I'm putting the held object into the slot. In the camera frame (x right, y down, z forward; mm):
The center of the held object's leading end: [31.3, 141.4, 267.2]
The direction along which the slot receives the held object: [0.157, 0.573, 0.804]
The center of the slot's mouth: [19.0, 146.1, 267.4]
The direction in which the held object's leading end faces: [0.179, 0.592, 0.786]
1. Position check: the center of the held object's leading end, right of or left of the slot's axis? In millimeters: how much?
12.5 mm right
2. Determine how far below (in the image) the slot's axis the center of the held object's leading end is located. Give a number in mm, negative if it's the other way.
-3.7
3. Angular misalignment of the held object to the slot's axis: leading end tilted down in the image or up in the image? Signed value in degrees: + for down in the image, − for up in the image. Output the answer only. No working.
1.5
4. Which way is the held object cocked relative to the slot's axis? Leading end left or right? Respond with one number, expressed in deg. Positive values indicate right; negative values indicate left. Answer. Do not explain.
1.2
